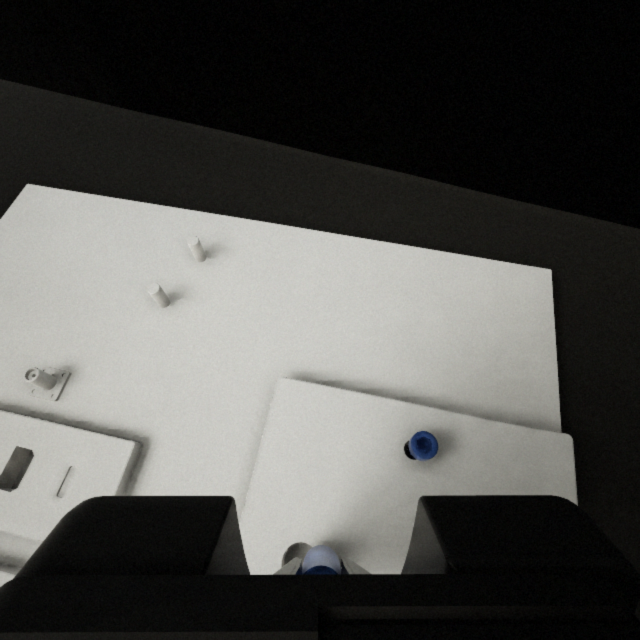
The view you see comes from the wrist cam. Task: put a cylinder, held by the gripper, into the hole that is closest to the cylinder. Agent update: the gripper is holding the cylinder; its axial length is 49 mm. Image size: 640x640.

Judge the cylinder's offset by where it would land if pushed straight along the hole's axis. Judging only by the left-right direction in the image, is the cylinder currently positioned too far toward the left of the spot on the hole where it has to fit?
No
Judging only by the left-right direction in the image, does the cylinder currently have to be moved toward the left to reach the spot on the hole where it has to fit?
Yes
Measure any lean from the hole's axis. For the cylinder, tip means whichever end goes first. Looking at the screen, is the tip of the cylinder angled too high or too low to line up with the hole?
Too high
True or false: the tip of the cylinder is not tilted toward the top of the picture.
False
